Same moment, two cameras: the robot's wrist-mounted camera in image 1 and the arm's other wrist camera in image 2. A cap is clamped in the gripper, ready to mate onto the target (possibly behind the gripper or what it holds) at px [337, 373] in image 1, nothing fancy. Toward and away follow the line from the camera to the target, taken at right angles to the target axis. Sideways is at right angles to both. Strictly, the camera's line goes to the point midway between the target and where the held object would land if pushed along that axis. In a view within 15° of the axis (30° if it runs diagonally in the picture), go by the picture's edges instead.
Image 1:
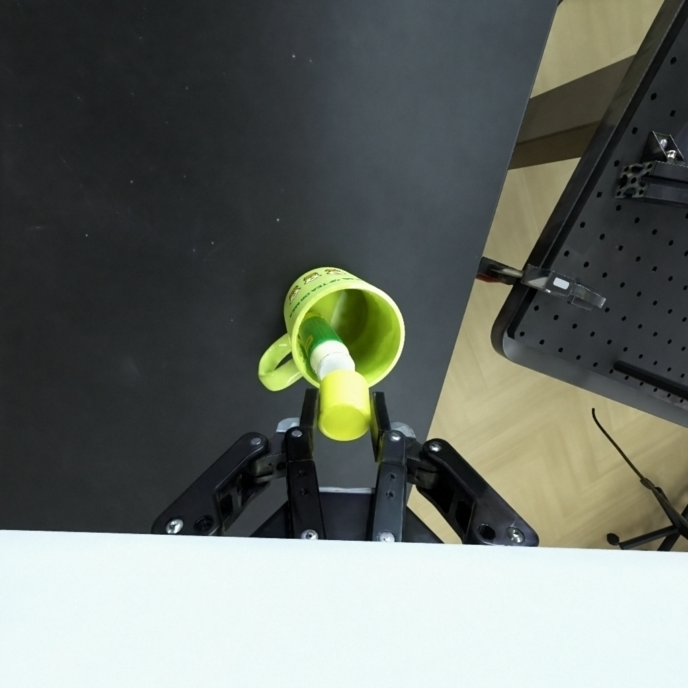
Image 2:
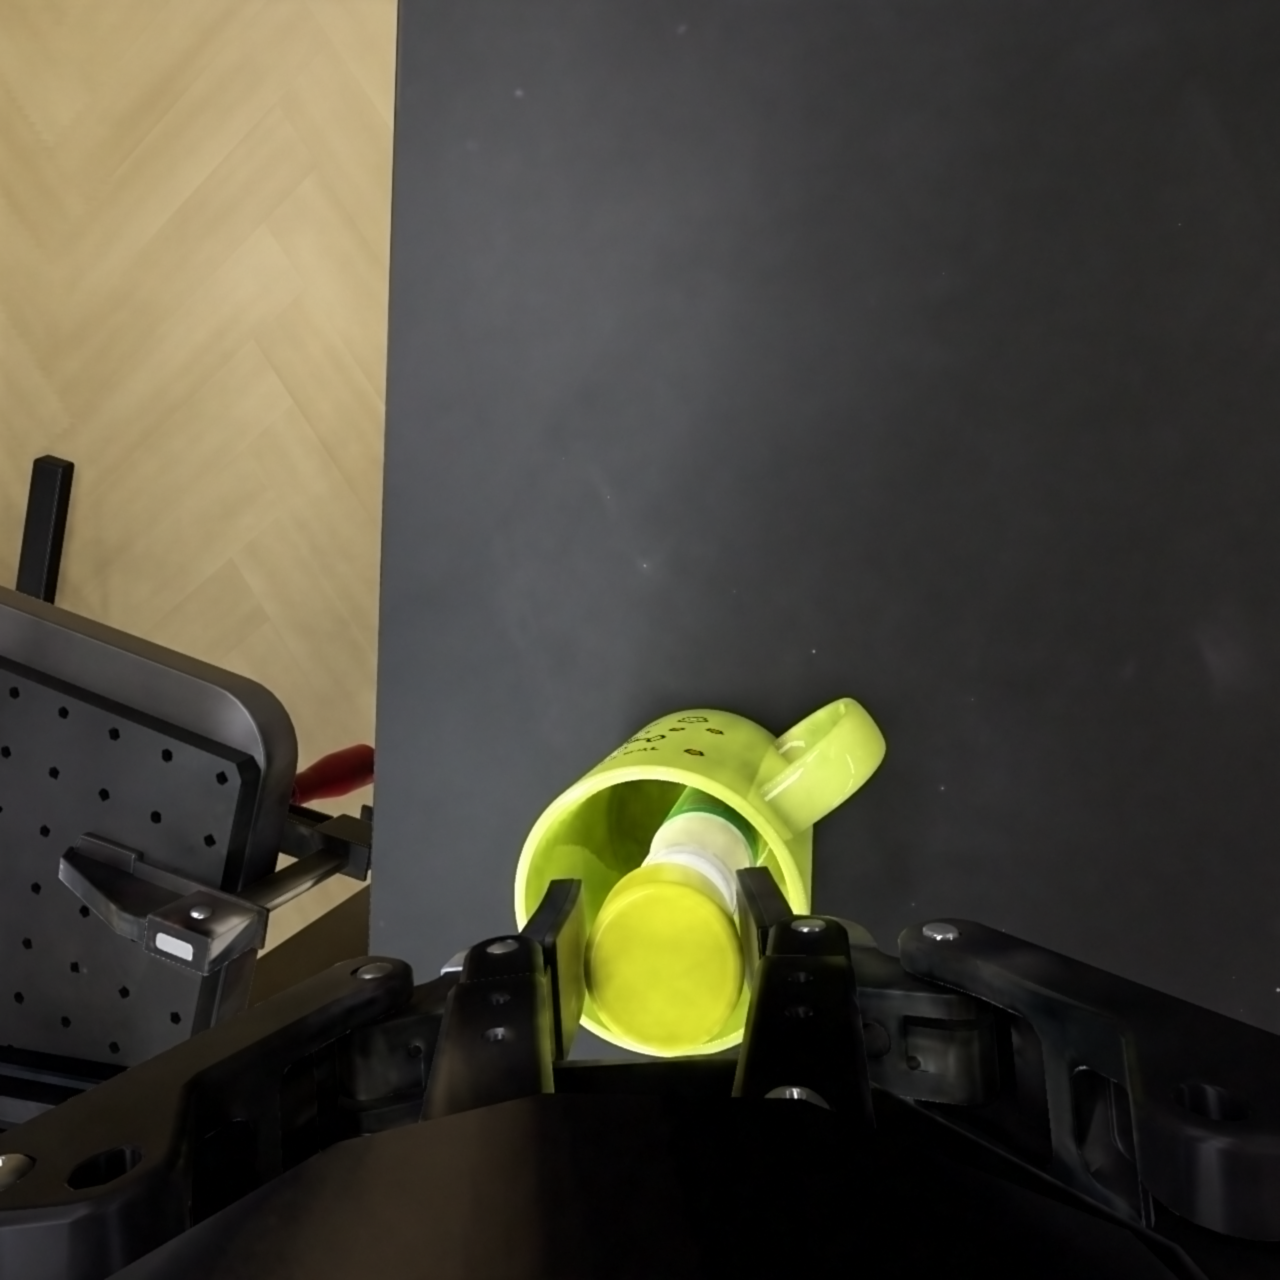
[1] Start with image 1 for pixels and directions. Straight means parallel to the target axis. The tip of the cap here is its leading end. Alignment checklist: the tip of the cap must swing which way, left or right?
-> left

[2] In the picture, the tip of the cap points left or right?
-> right

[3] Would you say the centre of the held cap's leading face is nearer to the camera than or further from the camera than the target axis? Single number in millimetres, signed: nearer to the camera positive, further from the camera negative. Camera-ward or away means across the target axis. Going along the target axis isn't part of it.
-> -1

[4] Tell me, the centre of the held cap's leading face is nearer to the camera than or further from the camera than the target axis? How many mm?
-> 1 mm further

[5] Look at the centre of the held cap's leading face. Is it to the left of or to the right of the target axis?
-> left

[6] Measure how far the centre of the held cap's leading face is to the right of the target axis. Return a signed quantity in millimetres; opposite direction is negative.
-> -1

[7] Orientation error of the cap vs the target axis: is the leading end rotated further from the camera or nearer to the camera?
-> nearer

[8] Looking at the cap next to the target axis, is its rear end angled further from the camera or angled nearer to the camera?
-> further
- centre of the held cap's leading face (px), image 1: (343,388)
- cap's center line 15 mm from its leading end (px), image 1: (343,405)
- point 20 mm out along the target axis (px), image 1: (344,386)
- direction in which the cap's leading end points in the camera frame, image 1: [-0.01, -0.55, 0.84]
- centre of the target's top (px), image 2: (683,902)
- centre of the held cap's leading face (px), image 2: (666,933)
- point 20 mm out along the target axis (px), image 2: (666,940)
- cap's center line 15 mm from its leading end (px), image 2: (665,949)
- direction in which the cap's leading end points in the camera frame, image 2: [0.05, 0.16, 0.99]
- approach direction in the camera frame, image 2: [0.25, -0.10, 0.96]
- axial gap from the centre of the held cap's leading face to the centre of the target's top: 20 mm
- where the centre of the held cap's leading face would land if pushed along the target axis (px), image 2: (683,895)
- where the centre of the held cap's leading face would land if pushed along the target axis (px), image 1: (337,375)

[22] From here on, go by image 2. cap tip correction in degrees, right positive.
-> 4

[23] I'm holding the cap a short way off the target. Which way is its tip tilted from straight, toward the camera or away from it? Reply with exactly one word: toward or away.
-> away

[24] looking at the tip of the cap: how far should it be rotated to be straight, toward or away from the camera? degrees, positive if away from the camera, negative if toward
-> -18°
